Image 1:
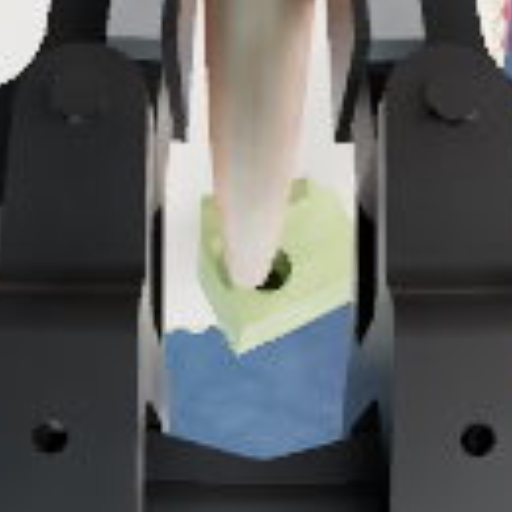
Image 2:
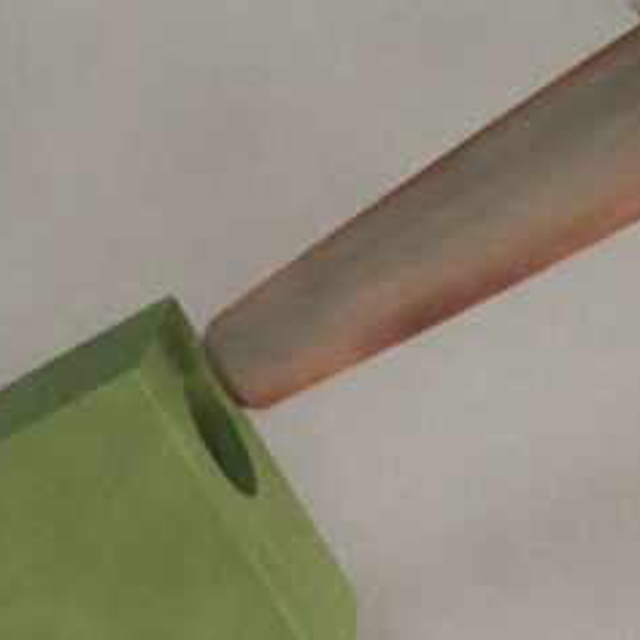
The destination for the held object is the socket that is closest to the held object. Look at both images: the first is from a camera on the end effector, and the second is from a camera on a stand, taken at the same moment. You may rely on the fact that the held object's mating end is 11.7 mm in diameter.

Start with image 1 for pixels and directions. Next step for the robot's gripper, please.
Swing the held object's back end 4 degrees right, pivoting on its leading end. Move the held object 4 mm right and 3 mm away from the camera. Then guide it straight in.
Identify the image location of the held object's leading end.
(248, 271)
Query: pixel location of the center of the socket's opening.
(265, 267)
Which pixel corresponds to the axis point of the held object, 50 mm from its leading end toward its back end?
(252, 182)
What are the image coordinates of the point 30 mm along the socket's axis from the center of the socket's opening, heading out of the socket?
(278, 225)
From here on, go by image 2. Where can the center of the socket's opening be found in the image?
(220, 434)
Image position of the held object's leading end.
(222, 374)
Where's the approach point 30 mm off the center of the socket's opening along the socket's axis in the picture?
(513, 278)
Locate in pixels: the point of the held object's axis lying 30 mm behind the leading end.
(513, 200)
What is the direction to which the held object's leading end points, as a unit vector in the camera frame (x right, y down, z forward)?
[-0.86, 0.49, 0.16]
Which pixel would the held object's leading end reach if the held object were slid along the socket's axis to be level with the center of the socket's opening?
(193, 389)
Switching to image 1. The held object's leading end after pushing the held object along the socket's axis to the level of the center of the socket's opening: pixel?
(247, 275)
